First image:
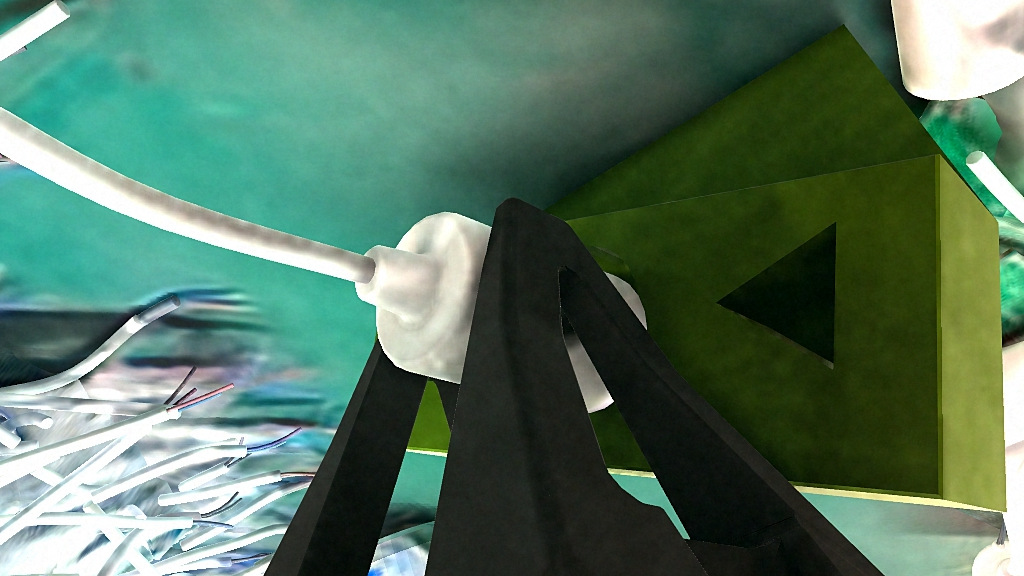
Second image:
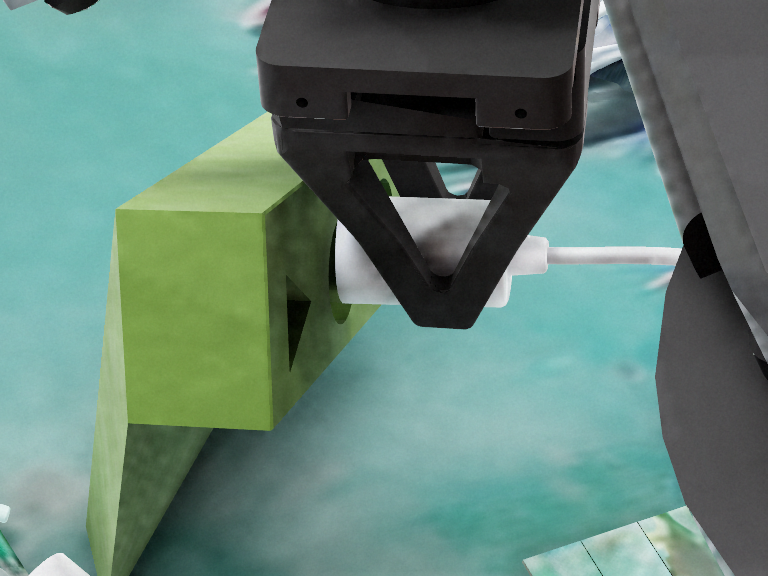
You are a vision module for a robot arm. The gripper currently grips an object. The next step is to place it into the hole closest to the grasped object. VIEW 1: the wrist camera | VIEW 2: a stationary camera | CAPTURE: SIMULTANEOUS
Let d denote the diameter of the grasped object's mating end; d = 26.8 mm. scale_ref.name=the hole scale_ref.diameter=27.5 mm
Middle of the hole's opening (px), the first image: (579, 312)
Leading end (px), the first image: (591, 342)
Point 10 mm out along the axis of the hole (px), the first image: (546, 301)
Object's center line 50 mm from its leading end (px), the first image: (370, 272)
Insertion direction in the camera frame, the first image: [0.68, 0.25, 0.69]
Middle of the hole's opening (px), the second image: (342, 269)
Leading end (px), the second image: (344, 249)
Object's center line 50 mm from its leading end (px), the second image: (545, 255)
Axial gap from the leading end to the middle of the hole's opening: 2.1 mm
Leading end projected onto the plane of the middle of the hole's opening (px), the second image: (336, 249)
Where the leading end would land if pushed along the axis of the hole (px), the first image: (598, 345)

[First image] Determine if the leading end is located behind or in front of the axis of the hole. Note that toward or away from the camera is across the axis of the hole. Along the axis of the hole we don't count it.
In front

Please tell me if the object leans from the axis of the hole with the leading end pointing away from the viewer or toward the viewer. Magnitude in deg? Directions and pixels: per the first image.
Toward, 5 deg

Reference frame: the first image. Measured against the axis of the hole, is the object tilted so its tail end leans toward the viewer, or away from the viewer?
Away
